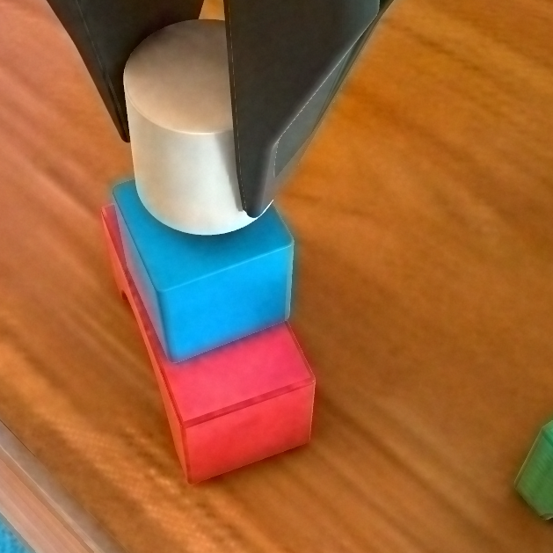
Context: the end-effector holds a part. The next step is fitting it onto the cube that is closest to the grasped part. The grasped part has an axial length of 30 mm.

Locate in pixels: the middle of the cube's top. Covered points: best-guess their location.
(199, 213)
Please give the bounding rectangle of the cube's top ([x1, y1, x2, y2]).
[108, 141, 297, 294]
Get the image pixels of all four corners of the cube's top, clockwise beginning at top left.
(108, 186), (238, 141), (297, 243), (156, 294)
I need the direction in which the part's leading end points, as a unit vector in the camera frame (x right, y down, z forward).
[0.06, 0.66, 0.75]
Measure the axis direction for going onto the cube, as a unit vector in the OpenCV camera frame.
[0.07, 0.66, 0.75]
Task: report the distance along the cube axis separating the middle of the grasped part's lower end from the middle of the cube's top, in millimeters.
8.5
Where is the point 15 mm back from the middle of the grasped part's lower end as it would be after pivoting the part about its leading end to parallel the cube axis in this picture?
(203, 127)
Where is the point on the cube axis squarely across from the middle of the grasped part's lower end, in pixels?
(198, 188)
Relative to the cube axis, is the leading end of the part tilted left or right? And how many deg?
1° left
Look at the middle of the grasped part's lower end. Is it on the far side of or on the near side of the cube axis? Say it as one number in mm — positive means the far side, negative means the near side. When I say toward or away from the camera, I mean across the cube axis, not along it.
2.6
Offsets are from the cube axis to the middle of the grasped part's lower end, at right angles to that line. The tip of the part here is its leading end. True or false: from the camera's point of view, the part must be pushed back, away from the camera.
False
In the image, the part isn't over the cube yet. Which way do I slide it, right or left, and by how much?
Left, 1.9 mm
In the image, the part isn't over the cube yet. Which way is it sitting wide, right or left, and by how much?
Right, 1.9 mm
